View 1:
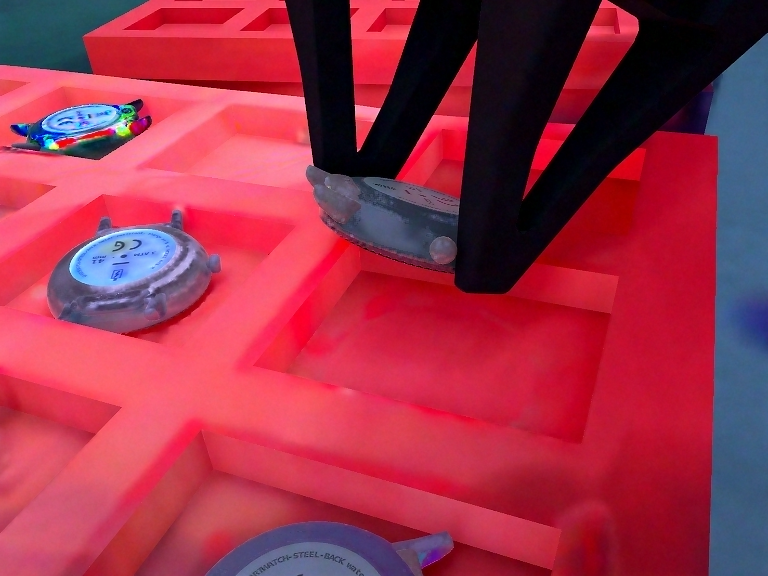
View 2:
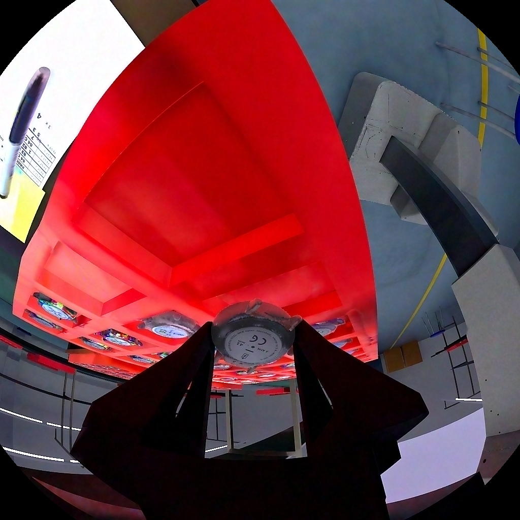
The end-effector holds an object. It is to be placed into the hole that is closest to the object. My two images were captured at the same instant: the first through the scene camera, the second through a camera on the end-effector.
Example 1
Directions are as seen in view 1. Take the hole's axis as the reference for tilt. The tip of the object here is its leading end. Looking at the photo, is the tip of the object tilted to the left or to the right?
To the left.
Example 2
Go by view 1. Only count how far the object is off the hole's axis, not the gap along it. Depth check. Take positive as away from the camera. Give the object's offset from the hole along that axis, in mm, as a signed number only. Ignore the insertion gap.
+10
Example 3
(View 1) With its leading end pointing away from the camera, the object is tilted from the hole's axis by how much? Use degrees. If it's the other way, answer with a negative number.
-19
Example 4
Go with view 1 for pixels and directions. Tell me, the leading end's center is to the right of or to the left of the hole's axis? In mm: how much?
left, 8 mm
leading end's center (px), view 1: (409, 243)
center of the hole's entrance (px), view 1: (447, 319)
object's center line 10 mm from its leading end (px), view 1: (422, 200)
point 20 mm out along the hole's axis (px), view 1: (446, 243)
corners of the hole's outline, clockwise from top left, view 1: (356, 234), (619, 276), (584, 448), (251, 367)
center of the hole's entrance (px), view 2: (275, 305)
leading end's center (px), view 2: (253, 330)
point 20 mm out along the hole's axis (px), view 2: (278, 340)
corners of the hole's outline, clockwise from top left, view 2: (194, 302), (320, 259), (344, 304), (249, 330)
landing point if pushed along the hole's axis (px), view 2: (252, 306)
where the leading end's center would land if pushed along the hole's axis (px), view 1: (411, 293)
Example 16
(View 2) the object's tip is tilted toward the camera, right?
no
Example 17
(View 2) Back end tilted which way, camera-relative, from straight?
Toward the camera.
